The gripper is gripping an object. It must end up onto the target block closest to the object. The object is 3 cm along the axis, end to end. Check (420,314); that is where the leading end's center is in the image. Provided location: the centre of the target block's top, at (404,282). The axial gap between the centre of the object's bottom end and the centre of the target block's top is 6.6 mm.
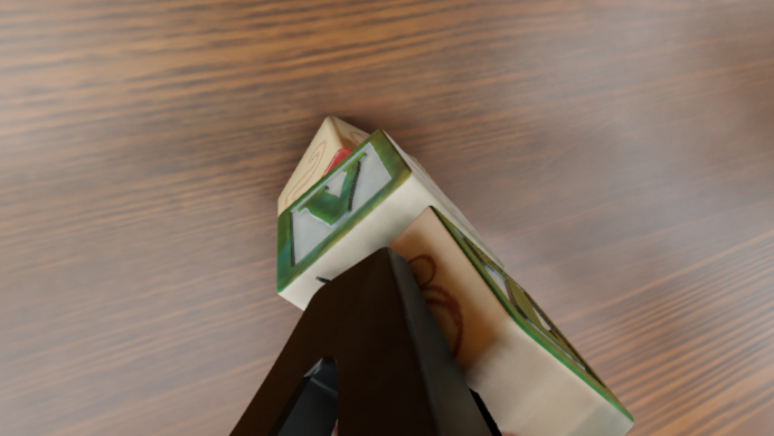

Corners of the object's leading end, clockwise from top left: (283,341), (427,200), (528,293), (414,410)
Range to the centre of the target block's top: 8.5 cm
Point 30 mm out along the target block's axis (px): (463,419)
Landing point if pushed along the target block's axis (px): (410,291)
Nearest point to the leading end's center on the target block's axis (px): (414,304)

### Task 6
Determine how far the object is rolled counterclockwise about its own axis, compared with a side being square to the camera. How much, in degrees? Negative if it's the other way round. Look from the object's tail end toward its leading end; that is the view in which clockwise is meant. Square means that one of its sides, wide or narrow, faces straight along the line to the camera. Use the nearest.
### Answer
22.4

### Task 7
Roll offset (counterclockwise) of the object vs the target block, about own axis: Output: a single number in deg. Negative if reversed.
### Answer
2.2

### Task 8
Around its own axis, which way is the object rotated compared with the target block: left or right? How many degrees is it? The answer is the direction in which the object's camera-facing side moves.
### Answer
Left, 2.2°

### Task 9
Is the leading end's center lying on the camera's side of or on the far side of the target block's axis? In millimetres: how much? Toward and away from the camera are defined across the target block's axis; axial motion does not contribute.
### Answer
Far side, 2 mm

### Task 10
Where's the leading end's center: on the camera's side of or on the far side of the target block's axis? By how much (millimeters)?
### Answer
Far side, 2 mm

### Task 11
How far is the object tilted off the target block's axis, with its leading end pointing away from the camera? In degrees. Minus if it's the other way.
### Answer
-0.1
